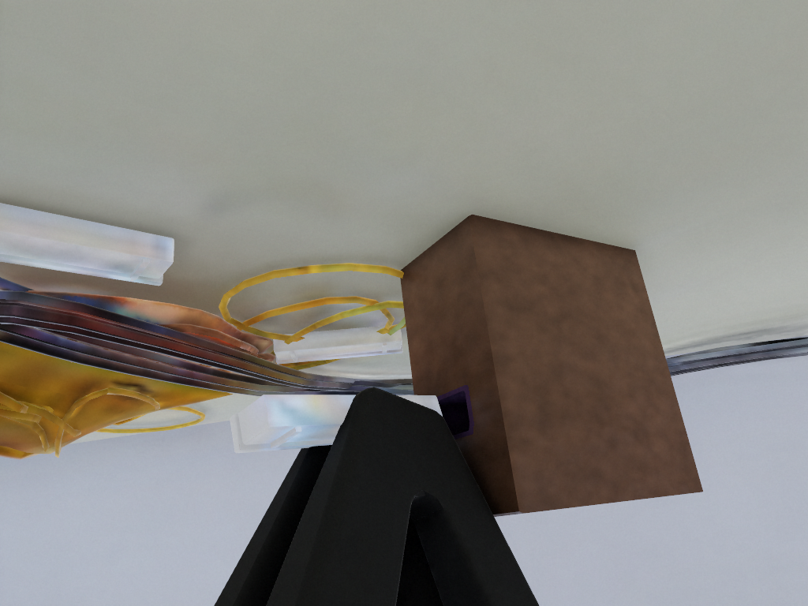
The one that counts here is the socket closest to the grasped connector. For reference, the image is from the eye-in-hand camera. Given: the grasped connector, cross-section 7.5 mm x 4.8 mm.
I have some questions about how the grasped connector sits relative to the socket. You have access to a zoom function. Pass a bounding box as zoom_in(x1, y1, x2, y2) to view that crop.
zoom_in(200, 256, 550, 606)
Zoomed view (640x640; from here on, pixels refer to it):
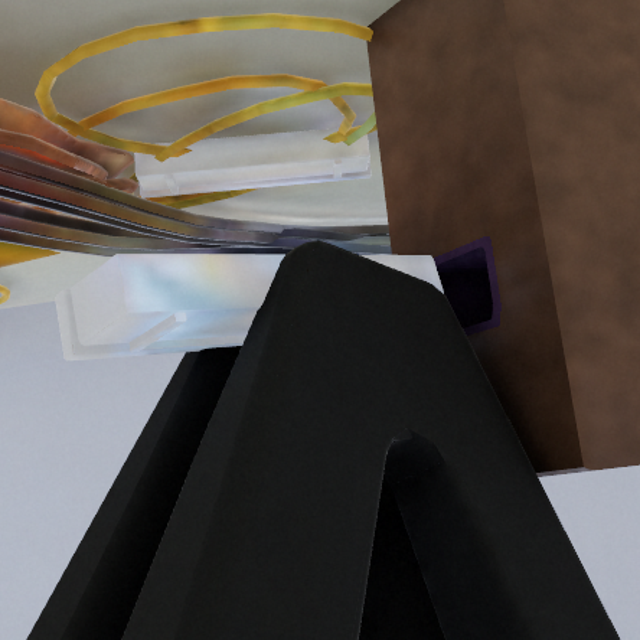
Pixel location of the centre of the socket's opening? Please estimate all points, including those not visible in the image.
[458, 292]
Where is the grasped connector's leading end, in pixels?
[415, 296]
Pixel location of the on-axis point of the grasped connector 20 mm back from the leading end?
[230, 302]
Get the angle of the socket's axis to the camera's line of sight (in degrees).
54
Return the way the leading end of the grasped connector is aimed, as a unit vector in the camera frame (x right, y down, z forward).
[0.71, 0.11, 0.70]
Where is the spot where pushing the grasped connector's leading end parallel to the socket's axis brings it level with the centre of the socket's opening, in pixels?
[428, 296]
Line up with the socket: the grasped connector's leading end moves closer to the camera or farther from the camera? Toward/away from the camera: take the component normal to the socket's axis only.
Closer
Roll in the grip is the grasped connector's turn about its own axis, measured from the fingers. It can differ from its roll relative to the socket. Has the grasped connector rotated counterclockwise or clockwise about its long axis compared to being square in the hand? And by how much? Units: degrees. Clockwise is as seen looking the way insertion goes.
1 deg clockwise
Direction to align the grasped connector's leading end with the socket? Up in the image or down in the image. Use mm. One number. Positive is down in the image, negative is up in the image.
-0.3
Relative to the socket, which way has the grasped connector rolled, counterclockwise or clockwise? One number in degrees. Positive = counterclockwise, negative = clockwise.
9
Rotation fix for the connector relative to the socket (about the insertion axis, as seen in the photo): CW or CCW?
CW
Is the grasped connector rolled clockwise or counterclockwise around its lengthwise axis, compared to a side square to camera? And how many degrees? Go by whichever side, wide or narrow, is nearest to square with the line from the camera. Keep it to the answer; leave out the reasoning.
19 deg counterclockwise
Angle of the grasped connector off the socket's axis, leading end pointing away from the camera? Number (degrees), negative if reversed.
13
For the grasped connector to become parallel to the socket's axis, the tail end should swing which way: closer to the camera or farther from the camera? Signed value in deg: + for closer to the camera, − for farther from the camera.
-13
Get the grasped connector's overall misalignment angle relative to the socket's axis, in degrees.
14
